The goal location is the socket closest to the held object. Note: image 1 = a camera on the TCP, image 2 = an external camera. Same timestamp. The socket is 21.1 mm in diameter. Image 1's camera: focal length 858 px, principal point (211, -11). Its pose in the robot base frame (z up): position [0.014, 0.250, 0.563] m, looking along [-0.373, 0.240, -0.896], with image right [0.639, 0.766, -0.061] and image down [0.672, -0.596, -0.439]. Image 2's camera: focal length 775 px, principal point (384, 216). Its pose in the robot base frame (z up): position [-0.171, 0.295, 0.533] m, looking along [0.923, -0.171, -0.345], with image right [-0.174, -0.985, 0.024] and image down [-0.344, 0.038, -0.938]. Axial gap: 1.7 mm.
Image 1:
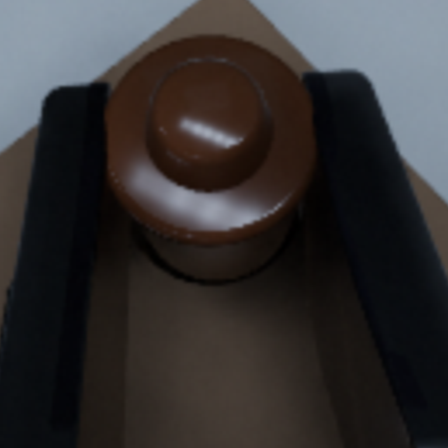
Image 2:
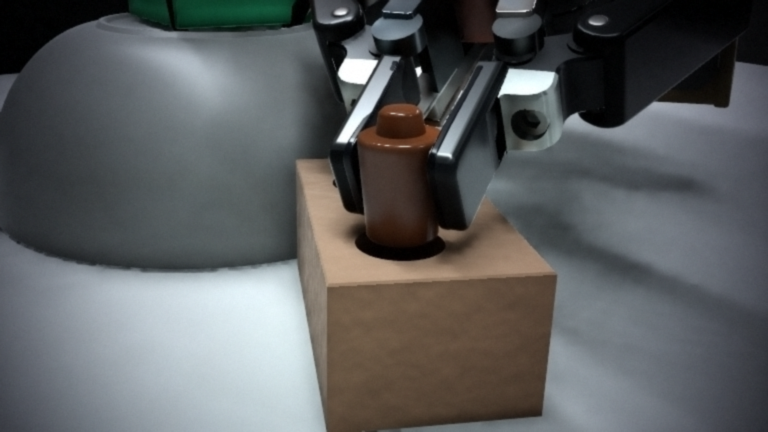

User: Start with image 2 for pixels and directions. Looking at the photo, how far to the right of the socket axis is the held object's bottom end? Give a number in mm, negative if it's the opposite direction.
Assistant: 0.4

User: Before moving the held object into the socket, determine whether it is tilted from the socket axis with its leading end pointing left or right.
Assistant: right

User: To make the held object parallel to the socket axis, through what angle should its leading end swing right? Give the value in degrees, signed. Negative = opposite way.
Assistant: -3

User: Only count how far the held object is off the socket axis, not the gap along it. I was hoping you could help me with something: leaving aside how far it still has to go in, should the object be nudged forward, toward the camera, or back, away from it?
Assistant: forward

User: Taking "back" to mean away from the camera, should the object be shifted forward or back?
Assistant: forward

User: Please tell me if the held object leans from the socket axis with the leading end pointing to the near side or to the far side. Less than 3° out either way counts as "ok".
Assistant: ok

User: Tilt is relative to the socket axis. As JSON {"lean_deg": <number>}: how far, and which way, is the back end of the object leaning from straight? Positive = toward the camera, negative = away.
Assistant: {"lean_deg": 2}
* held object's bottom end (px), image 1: (216, 203)
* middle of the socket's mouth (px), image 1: (213, 190)
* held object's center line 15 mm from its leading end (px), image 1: (212, 162)
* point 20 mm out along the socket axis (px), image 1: (200, 142)
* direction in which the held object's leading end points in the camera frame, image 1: [0.03, 0.49, 0.87]
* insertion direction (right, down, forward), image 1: [0.06, 0.44, 0.90]
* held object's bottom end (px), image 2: (402, 233)
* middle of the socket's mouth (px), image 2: (400, 243)
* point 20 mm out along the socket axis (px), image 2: (403, 160)
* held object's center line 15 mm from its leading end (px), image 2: (401, 172)
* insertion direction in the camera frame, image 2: [-0.02, 0.94, 0.35]
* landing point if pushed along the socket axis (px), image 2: (402, 239)
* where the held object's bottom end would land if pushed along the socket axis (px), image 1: (217, 206)
